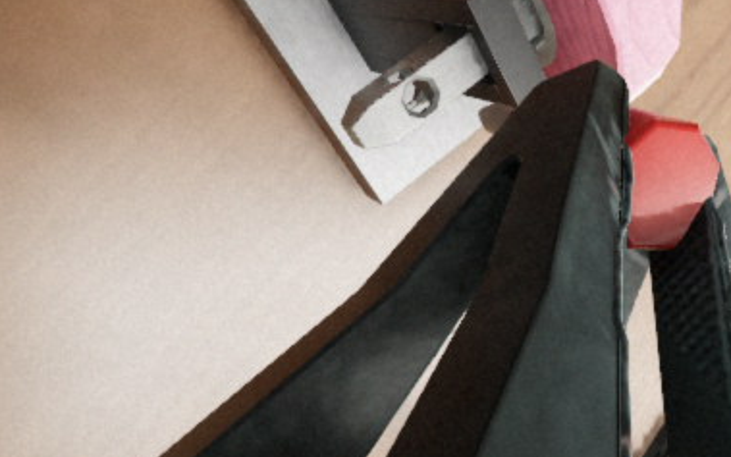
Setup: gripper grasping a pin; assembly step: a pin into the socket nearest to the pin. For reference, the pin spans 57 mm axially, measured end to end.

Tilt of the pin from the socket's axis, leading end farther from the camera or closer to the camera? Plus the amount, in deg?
12° farther

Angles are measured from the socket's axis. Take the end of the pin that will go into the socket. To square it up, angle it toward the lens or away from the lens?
Toward the lens

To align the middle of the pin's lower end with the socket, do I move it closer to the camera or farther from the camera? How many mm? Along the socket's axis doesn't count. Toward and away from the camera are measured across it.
0.4 mm farther

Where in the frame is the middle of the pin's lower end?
[484, 113]

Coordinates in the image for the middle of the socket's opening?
[421, 96]

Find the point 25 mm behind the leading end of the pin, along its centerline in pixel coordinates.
[542, 137]

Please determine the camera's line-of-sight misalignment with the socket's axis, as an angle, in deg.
29

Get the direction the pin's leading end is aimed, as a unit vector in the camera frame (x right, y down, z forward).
[-0.41, -0.21, 0.89]

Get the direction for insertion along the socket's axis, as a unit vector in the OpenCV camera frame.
[-0.59, -0.21, 0.78]

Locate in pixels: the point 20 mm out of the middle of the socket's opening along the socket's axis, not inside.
[470, 111]

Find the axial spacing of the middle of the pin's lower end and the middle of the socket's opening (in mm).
25.4

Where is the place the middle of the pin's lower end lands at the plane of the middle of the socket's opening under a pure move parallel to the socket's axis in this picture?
[419, 95]

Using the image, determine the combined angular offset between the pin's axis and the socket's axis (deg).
12
